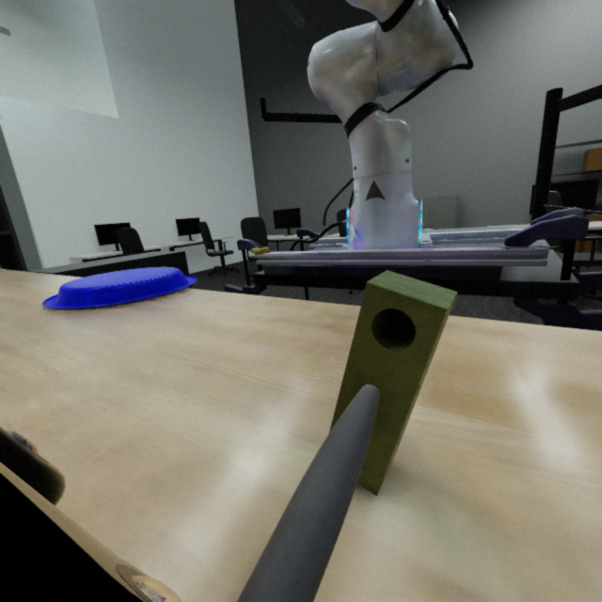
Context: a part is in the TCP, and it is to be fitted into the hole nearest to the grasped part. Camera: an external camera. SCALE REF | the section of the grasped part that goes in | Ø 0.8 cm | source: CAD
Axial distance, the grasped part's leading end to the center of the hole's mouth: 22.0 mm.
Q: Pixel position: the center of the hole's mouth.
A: (392, 329)
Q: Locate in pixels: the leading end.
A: (371, 389)
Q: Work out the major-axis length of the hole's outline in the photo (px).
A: 46 px
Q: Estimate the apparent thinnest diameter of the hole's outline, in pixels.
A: 39 px
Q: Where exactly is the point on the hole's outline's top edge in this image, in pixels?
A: (394, 308)
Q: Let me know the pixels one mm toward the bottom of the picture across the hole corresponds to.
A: 3.1
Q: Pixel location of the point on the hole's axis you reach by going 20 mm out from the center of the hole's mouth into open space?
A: (367, 356)
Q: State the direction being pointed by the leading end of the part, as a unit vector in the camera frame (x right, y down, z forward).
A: [0.48, -0.55, 0.68]
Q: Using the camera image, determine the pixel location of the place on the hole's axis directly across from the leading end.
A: (364, 360)
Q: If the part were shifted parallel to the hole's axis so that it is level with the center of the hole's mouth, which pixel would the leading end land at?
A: (398, 353)
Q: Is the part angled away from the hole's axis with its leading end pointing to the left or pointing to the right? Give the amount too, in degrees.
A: left, 3°
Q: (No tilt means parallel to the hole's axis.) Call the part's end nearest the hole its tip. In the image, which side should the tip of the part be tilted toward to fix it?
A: Right
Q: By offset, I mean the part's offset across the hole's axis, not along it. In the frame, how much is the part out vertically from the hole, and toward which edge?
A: 7 mm, toward the bottom edge
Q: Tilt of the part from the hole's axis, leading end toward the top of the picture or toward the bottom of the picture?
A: up
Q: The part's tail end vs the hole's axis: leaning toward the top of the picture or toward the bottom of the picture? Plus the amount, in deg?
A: down, 18°
